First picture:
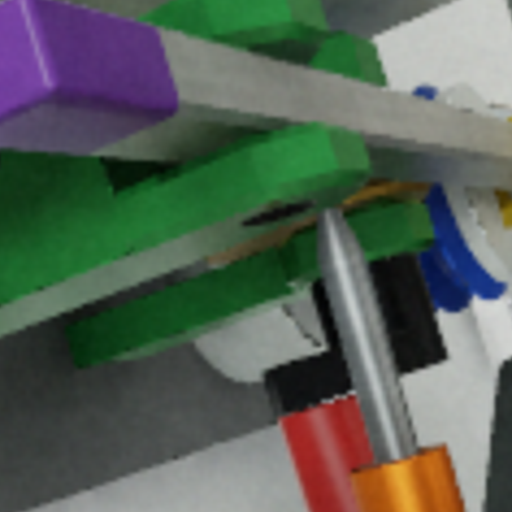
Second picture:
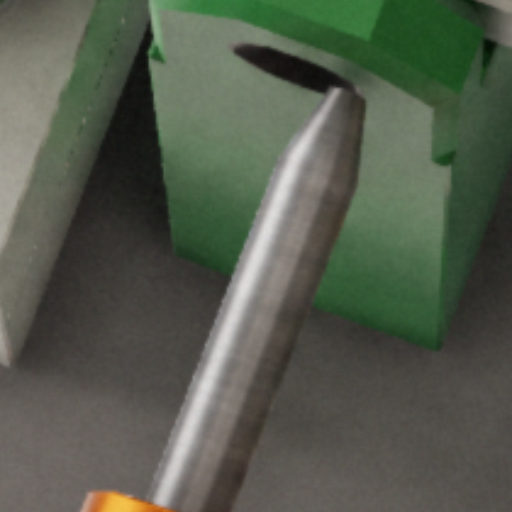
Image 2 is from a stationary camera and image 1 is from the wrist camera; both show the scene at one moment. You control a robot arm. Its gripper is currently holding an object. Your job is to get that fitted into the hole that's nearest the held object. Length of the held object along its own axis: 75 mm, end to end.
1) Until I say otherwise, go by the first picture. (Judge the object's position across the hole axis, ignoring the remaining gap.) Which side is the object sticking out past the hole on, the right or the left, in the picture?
right

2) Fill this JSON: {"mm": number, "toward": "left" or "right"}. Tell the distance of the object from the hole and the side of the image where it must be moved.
{"mm": 6.1, "toward": "left"}

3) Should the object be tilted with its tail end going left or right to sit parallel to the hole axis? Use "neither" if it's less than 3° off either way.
neither

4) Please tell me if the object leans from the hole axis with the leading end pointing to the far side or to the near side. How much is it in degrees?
Near side, 1°

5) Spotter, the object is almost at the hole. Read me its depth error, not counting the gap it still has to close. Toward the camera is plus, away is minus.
-2.0 mm

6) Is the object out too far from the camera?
Yes
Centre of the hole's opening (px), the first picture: (279, 213)
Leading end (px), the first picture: (327, 211)
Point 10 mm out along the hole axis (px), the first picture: (302, 288)
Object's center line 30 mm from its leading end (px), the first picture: (391, 434)
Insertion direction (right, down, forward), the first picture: [-0.29, -0.96, 0.00]
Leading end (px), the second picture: (348, 94)
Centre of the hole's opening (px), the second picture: (296, 70)
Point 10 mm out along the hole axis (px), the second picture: (246, 197)
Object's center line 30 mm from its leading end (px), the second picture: (197, 484)
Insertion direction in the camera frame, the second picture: [0.36, -0.91, 0.22]
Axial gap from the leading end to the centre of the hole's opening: 1.2 mm
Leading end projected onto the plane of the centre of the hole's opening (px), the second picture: (354, 79)
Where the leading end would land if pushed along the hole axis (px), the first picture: (325, 202)
